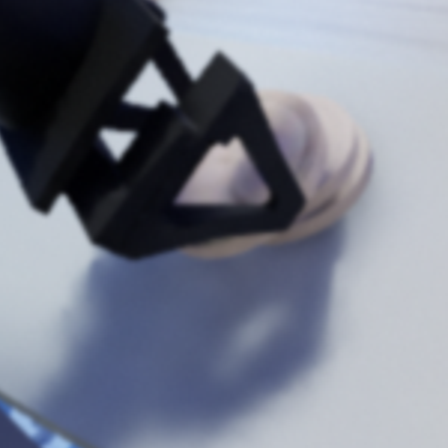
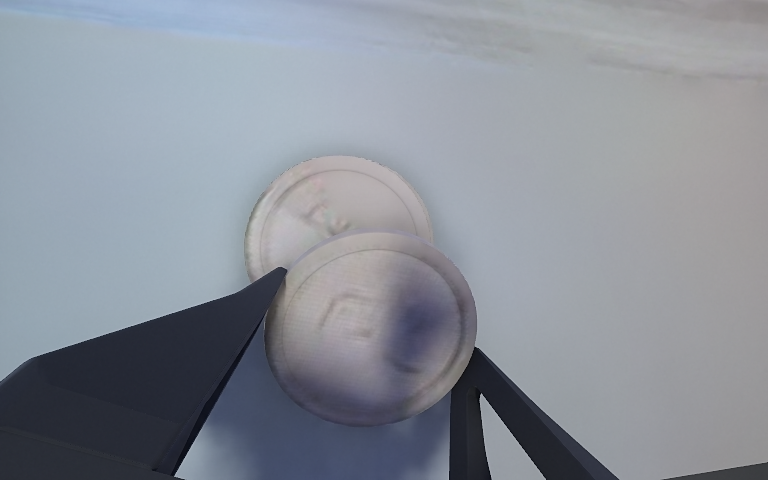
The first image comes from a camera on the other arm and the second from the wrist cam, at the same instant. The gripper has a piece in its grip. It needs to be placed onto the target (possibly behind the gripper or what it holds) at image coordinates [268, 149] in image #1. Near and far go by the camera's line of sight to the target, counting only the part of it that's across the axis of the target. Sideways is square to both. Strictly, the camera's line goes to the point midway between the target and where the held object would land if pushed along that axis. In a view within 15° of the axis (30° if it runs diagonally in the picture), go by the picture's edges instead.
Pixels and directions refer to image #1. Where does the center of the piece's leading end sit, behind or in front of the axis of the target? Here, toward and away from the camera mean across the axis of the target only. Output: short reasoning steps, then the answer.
Leading end at (240, 176), target at (268, 149)
Gap along the axis ≈ 13.8 mm
Pushed straight on, it lands at (251, 200)
Its miss has a component of 39.3 px toward the viewer
Scale that way ≈ 1.46 px/mm
Offset = 39.3 / 1.46 = 26.9 mm
So: In front
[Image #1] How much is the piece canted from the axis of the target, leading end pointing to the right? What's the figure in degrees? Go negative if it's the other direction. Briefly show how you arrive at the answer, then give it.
Leading end at (240, 176)
10 mm back along its center line: (229, 160)
If it were straight, that would be at (232, 158)
The difference has a component of 4.1 px to the left
At about 2.49 px/mm, that's 4.1 / 2.49 = 1.6 mm
Its rear end leans asin(1.6 / 10) = 9° that way, so its leading end points to the right
So: 9
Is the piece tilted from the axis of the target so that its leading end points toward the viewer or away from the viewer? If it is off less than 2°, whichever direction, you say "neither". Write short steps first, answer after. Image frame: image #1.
Leading end at (240, 176)
10 mm back along its center line: (229, 160)
If it were straight, that would be at (232, 158)
The difference has a component of 0.8 px toward the viewer
At about 1.52 px/mm, that's 0.8 / 1.52 = 0.5 mm
Its rear end leans asin(0.5 / 10) = 3° that way, so its leading end points away from the viewer
So: Away
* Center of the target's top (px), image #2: (343, 249)
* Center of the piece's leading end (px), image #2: (373, 326)
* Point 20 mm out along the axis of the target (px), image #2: (347, 254)
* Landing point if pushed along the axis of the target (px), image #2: (367, 315)
